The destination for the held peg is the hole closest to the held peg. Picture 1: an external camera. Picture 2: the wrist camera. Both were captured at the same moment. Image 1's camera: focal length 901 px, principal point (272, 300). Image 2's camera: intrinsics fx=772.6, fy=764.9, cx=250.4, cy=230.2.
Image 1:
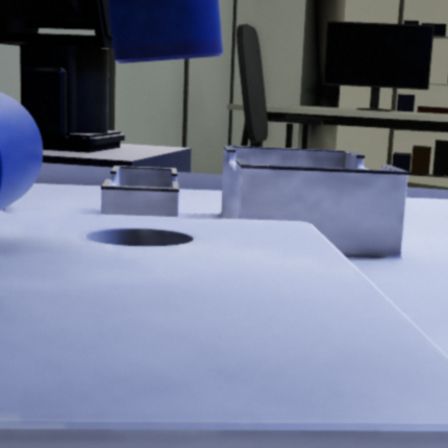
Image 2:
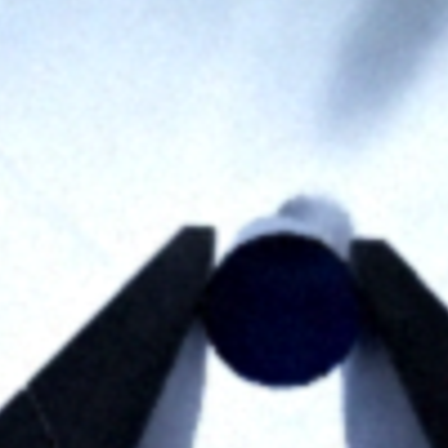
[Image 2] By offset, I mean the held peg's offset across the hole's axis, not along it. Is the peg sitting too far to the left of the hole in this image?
Yes
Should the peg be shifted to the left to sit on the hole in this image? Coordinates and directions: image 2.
No
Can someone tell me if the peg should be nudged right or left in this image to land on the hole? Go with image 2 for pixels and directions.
It should be nudged right.
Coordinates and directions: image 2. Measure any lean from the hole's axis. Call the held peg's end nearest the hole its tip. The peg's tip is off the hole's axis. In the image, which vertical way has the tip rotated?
Down
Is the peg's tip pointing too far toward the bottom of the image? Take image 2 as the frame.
Yes
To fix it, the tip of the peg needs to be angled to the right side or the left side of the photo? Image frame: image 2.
It needs to be angled to the right side.
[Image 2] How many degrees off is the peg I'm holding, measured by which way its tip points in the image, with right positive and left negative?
-4.0°
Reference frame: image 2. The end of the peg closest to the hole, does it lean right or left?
It leans left.
